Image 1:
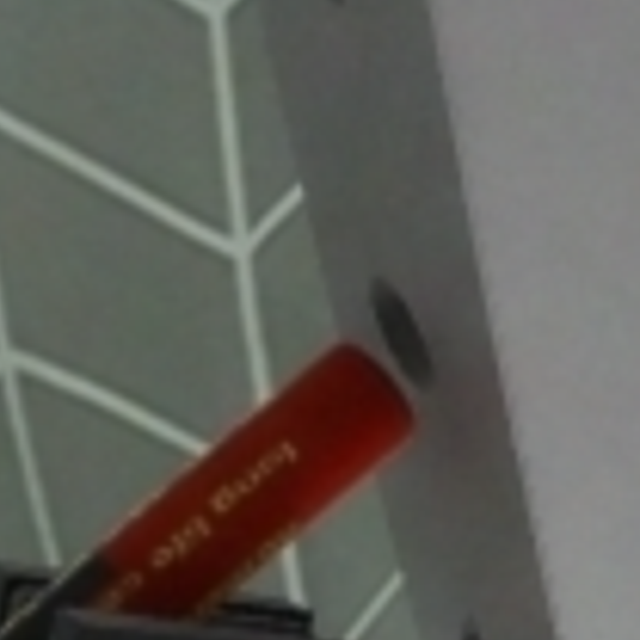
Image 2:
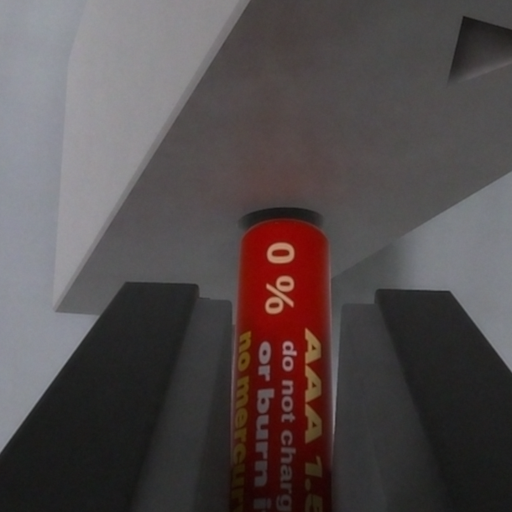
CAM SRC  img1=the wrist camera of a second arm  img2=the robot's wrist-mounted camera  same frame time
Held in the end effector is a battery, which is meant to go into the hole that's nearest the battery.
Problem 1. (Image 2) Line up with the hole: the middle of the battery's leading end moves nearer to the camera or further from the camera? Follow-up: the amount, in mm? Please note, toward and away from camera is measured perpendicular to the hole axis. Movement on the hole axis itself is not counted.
2.9 mm further

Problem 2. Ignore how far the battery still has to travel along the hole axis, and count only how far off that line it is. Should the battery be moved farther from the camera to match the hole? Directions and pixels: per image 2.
Yes

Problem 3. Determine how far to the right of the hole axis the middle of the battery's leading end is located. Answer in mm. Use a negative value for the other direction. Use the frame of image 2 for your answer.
0.4

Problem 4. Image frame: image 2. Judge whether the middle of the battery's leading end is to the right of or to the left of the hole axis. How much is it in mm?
0.4 mm right

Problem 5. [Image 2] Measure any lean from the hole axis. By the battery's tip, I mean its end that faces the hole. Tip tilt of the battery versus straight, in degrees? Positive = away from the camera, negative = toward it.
+12°

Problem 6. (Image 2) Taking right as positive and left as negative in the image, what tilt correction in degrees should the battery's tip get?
-3°

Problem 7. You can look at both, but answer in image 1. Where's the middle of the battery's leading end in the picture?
[382, 382]

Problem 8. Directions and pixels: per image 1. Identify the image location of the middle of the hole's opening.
[401, 335]

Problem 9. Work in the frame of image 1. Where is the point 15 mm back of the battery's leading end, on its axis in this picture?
[245, 498]

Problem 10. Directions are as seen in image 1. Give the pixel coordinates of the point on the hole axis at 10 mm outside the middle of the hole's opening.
[295, 389]

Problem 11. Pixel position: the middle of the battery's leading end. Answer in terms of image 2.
[285, 238]

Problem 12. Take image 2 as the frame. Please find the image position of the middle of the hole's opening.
[280, 224]

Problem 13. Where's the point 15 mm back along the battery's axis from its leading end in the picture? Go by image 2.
[282, 359]

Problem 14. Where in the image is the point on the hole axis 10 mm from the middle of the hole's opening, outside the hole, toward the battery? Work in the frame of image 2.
[284, 304]

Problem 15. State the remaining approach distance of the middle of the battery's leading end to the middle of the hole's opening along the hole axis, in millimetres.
2.9 mm

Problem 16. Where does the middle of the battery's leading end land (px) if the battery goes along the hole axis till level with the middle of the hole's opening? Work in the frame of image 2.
[283, 215]

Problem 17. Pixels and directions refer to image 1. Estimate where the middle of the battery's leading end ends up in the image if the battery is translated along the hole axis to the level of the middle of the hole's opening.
[413, 367]
